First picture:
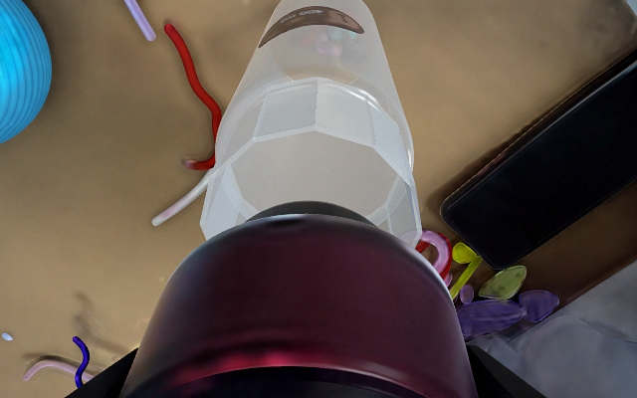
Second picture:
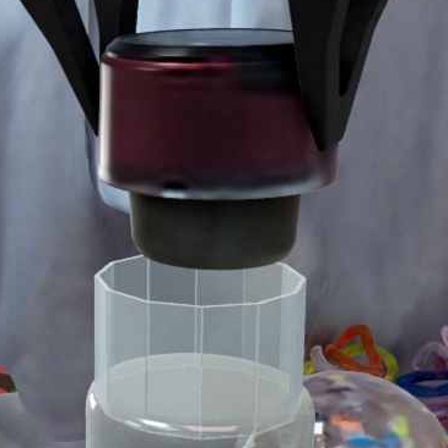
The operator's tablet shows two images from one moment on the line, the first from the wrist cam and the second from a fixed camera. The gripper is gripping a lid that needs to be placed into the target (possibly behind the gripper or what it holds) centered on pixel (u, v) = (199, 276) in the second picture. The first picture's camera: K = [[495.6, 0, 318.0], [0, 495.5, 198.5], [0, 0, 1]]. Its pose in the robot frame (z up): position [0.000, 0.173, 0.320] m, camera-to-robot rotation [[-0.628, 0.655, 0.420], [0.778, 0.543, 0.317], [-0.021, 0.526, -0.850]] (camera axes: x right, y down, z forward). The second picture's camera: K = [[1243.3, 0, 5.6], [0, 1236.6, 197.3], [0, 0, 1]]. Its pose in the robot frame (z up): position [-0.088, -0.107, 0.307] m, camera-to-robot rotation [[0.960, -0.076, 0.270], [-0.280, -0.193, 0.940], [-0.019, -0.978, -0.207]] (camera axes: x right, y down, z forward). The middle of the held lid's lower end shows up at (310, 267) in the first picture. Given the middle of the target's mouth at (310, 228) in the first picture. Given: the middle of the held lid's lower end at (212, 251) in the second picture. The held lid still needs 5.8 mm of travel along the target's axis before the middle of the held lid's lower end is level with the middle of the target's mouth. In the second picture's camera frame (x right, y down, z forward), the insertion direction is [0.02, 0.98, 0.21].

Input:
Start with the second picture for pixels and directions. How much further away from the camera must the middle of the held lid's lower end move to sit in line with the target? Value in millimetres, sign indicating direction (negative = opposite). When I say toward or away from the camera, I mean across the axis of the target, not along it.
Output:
-8.2
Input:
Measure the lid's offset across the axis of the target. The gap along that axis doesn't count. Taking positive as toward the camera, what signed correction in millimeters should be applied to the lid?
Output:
+8.2 mm
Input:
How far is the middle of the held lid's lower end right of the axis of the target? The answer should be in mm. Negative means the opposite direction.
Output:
3.7
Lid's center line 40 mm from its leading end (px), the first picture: (303, 388)
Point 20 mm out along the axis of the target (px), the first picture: (307, 275)
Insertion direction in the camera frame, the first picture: [0.02, -0.53, 0.85]
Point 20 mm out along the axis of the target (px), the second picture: (200, 211)
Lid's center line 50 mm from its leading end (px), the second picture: (215, 87)
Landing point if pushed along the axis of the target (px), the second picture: (212, 269)
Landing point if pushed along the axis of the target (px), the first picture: (311, 254)
